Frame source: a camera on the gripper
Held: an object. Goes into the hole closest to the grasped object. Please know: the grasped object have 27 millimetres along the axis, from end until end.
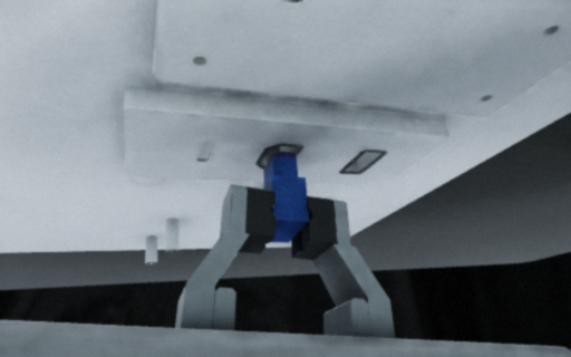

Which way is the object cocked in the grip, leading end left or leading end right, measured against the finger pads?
left

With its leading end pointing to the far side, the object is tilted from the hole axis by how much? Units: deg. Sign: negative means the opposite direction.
6

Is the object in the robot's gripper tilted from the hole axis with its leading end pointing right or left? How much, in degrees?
1 degree right

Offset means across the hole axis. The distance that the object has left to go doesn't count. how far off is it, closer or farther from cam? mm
closer, 2 mm
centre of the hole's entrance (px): (277, 157)
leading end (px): (278, 163)
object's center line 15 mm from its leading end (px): (281, 199)
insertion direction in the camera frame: [-0.10, -0.92, 0.37]
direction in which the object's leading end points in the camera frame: [-0.08, -0.88, 0.46]
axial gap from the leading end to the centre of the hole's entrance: 3 mm
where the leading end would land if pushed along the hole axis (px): (277, 155)
